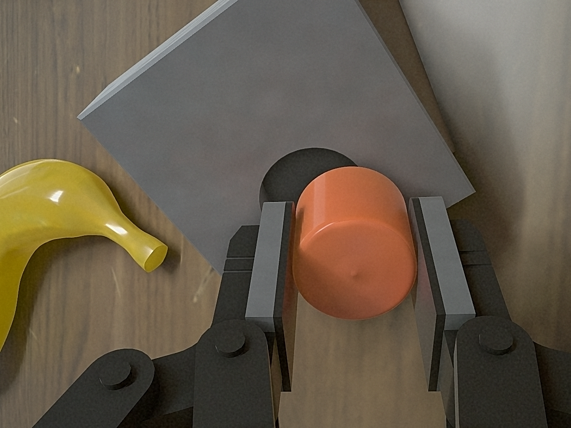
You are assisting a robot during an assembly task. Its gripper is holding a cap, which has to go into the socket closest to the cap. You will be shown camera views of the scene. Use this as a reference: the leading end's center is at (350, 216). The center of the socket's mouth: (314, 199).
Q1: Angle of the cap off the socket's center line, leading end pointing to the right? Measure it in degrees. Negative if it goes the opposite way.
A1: 3
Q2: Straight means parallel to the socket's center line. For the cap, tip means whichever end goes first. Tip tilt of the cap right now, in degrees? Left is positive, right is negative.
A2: -3°
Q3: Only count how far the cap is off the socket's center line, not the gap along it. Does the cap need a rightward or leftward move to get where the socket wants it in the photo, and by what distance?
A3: Leftward, 9 mm
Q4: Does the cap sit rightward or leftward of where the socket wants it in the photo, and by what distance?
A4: Rightward, 9 mm
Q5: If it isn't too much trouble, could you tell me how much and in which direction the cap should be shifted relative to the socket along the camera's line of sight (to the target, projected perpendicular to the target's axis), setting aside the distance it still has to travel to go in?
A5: 2 mm toward the camera
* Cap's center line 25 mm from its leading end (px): (354, 274)
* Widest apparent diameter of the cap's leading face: 111 px
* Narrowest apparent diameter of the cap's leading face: 96 px
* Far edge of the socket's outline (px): (320, 245)
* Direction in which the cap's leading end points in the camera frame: [0.07, -0.48, 0.88]
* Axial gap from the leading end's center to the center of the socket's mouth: 8 mm
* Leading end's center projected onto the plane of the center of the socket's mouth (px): (348, 202)
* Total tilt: 3°
